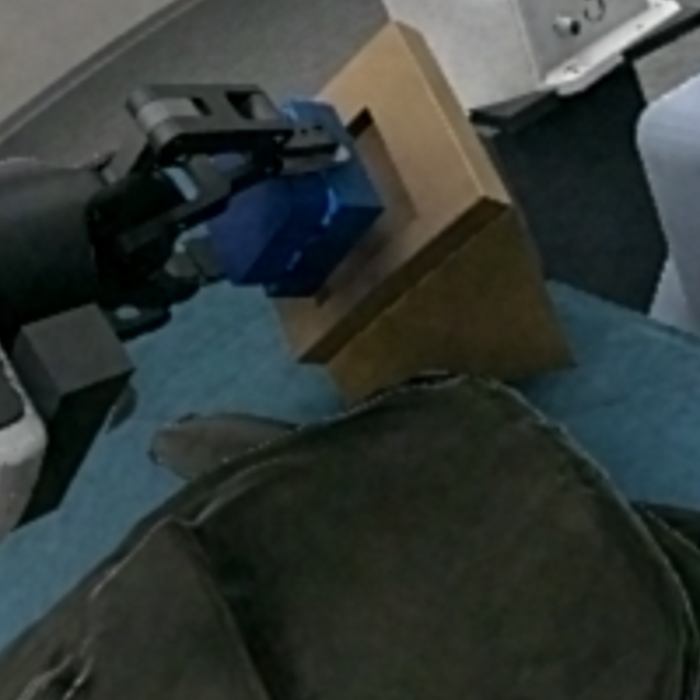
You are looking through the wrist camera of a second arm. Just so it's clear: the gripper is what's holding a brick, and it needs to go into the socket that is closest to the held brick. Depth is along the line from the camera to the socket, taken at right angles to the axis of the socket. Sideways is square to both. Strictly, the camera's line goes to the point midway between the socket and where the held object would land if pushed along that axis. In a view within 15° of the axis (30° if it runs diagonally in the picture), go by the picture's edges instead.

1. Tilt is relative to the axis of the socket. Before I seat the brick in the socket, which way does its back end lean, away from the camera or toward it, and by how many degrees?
Away from the camera, by 3 degrees.
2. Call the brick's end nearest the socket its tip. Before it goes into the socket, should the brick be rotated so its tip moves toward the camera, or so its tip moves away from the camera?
It should be rotated so its tip moves away from the camera.
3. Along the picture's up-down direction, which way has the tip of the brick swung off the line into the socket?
Upward
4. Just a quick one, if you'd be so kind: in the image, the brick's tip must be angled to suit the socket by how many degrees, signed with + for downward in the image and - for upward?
+8°
